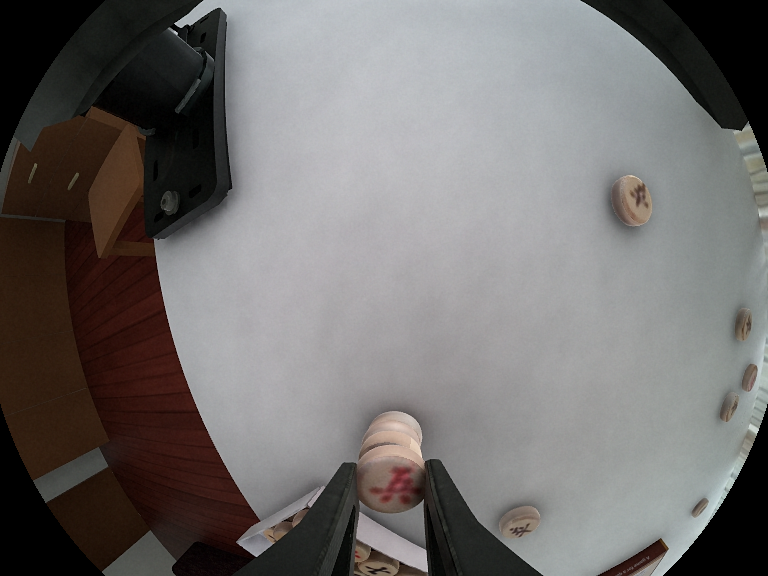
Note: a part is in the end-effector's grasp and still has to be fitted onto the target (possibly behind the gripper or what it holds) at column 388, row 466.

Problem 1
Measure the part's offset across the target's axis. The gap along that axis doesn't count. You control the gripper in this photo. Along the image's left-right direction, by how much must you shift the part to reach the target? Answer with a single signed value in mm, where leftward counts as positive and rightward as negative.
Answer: +1.5 mm
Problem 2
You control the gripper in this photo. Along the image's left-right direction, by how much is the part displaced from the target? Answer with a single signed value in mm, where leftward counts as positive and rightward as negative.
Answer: -1.5 mm
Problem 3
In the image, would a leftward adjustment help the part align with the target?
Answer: Yes
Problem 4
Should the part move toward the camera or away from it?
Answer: away
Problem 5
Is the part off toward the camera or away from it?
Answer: toward
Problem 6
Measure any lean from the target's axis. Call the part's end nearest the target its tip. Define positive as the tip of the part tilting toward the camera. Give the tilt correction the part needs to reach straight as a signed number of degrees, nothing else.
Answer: 12
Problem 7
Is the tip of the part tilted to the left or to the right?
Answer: The tip is tilted to the left.
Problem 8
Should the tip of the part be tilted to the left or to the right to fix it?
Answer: The tip should be tilted to the right.
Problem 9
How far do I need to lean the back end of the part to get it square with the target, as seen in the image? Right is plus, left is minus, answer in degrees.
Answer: -4°
